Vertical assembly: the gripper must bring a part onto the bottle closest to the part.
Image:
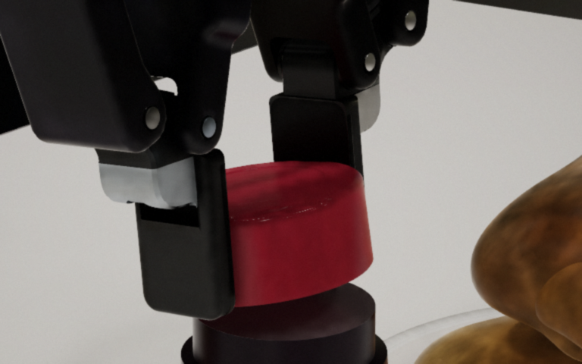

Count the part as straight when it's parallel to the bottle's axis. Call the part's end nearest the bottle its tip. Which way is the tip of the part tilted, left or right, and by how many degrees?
Right, 7 degrees
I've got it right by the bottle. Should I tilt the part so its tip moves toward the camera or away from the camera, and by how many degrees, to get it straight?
Tip away from the camera, 5°
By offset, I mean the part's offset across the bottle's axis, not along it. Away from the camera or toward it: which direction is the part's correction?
Toward the camera.
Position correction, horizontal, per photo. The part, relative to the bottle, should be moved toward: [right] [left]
Right
